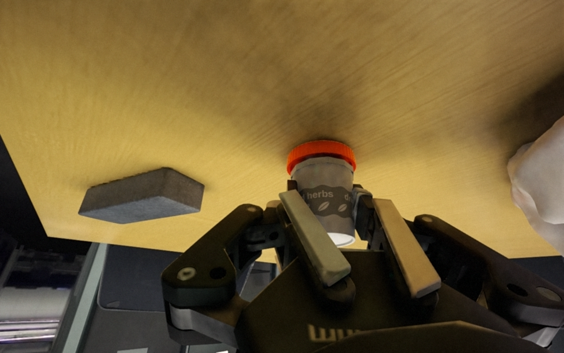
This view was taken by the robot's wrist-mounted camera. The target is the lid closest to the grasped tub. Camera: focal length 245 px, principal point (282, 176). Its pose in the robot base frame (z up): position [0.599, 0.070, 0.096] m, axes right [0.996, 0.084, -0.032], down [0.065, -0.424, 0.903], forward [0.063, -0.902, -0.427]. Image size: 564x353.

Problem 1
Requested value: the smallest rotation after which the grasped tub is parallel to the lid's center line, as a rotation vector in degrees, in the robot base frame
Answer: [4, 0, 0]

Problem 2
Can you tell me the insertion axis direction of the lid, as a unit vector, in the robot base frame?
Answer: [0.00, 0.00, -1.00]

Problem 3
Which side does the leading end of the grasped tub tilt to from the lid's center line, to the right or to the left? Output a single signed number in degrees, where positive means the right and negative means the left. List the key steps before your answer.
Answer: Leading end at (321, 173)
30 mm back along its center line: (324, 212)
If it were straight, that would be at (323, 213)
The difference has a component of 0.9 px to the right
At about 1.49 px/mm, that's 0.9 / 1.49 = 0.6 mm
Its back end leans asin(0.6 / 30) = 1° that way, so its leading end points to the left
Final answer: -1
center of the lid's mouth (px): (320, 169)
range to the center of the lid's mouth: 18.8 cm
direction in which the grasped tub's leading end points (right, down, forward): [0.02, -0.87, 0.49]
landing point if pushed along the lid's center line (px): (321, 167)
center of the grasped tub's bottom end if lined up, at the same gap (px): (321, 175)
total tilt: 4°
